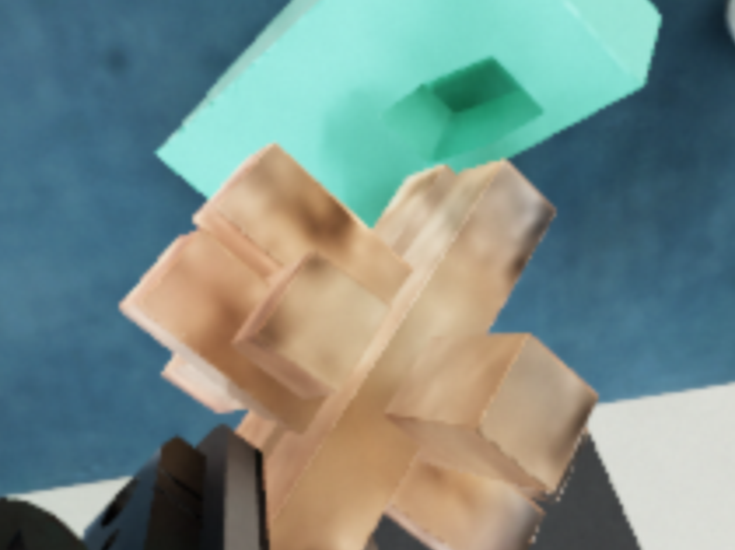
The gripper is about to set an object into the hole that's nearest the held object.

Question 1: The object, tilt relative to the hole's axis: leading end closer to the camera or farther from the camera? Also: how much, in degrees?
Closer, 14.8°

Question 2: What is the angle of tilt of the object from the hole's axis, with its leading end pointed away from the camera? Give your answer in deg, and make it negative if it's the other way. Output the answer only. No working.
-14.8

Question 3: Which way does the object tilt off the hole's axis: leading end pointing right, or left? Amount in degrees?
Right, 7.5°

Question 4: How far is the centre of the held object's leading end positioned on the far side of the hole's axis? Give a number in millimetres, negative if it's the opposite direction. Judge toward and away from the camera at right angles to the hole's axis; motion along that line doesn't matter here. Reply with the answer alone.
6

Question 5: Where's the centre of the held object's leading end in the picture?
[478, 190]

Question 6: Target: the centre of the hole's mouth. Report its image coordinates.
[457, 114]

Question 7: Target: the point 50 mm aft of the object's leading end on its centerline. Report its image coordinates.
[319, 439]

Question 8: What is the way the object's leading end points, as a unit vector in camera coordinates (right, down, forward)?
[0.50, -0.72, 0.48]

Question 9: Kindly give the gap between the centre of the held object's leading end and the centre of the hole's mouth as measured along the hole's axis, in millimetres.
9 mm

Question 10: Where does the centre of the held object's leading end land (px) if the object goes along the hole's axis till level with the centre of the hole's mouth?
[493, 157]

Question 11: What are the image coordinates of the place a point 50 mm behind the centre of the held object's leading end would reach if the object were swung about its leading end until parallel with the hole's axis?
[371, 438]
